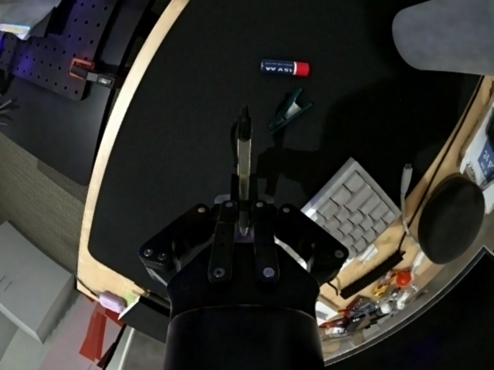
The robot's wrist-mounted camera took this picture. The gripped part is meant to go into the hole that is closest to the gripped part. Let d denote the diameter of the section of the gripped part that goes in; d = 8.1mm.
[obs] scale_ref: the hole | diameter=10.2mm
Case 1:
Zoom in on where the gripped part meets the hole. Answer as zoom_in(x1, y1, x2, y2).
zoom_in(170, 190, 270, 290)
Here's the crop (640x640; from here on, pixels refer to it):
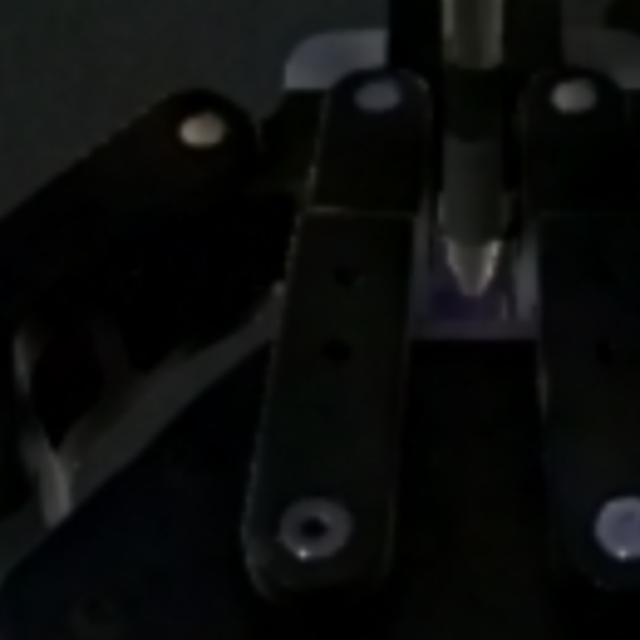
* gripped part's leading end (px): (472, 288)
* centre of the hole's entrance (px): (453, 304)
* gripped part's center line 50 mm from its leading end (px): (472, 74)
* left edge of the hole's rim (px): (423, 304)
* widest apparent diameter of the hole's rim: 60 px
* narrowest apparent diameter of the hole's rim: 37 px
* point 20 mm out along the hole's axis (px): (453, 209)
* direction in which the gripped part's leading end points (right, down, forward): [-0.01, 0.79, 0.62]
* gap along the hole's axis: 1.5 mm
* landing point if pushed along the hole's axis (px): (472, 295)
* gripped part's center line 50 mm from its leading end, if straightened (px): (475, 31)

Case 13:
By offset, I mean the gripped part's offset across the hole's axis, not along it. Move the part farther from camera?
No

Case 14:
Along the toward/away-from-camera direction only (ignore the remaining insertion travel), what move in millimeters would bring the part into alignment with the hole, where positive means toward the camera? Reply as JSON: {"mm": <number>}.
{"mm": 2.7}

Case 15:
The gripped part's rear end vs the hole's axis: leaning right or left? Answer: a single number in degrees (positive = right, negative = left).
-1

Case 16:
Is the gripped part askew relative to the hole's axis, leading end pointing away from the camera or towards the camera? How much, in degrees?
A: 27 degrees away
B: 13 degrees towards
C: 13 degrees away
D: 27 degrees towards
C

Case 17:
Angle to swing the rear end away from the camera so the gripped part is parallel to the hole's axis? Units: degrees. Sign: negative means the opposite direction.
+13

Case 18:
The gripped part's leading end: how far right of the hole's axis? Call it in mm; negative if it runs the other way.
+3.3

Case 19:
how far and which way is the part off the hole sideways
3.3 mm right
